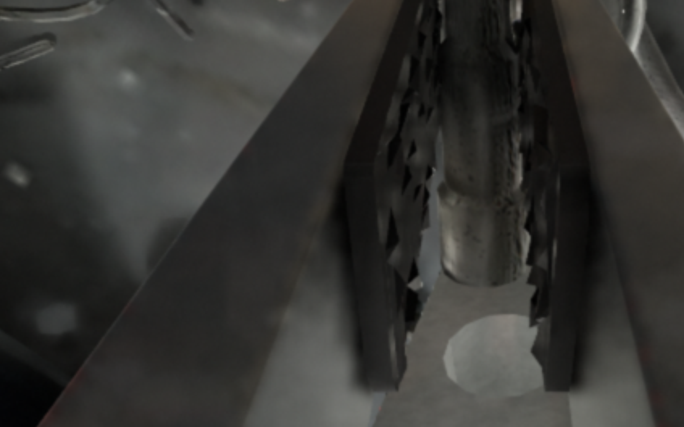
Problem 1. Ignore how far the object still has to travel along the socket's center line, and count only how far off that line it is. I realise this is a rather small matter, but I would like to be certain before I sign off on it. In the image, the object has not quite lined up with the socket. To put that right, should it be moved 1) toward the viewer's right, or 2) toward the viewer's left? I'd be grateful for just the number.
1
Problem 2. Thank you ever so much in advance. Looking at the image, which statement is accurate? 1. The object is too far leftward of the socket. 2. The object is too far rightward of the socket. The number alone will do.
1
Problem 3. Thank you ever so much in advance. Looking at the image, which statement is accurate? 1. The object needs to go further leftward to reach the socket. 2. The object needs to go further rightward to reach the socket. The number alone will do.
2
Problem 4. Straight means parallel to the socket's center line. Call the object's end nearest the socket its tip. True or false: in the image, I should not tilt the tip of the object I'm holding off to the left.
True
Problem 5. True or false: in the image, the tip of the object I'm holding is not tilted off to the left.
False
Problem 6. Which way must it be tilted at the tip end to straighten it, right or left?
right
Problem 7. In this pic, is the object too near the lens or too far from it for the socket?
Too far
